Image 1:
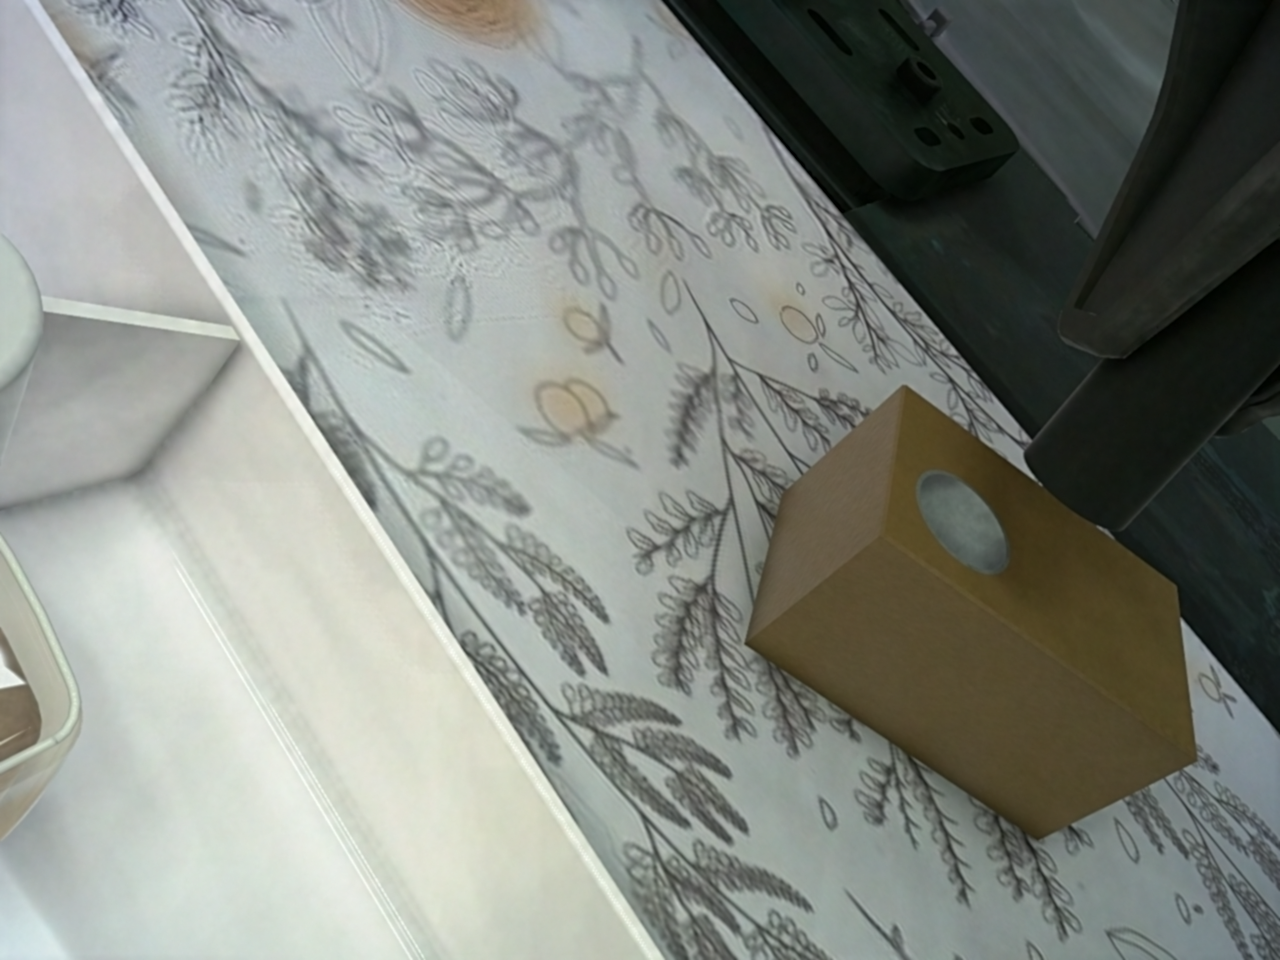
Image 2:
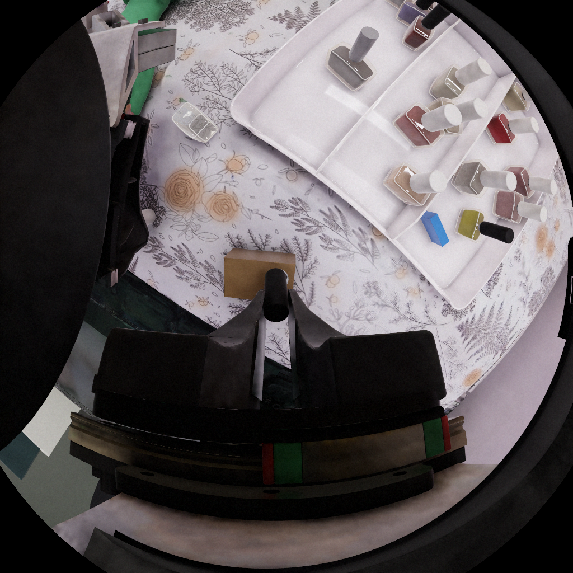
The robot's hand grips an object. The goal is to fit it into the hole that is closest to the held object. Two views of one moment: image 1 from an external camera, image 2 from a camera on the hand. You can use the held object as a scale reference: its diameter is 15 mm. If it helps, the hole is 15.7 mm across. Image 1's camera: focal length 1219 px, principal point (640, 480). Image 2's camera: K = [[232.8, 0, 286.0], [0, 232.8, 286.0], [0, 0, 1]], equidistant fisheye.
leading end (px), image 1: (1072, 489)
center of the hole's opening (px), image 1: (963, 520)
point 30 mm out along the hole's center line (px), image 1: (1136, 389)
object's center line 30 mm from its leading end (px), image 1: (1250, 292)
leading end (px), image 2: (275, 277)
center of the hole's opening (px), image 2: (277, 279)
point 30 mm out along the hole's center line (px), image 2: (274, 295)
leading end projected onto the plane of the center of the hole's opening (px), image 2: (277, 268)
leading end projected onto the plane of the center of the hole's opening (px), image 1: (965, 567)
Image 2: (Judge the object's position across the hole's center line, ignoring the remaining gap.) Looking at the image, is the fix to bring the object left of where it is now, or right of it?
The fix is to bring it right.
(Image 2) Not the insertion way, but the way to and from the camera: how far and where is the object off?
8.8 mm too close to the camera
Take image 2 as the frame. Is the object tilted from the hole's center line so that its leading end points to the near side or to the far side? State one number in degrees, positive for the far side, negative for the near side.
-13
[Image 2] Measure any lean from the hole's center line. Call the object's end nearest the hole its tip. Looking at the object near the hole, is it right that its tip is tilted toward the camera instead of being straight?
Yes
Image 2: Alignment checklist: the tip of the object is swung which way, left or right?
left
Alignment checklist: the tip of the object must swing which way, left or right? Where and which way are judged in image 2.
right
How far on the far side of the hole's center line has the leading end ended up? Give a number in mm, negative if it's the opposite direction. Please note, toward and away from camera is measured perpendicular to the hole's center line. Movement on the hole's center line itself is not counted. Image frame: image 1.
-7.3
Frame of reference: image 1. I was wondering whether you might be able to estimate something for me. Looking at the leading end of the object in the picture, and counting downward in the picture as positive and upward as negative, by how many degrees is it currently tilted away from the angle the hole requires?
+11°
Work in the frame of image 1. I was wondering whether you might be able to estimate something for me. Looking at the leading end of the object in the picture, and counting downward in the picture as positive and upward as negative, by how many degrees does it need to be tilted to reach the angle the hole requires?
-11°
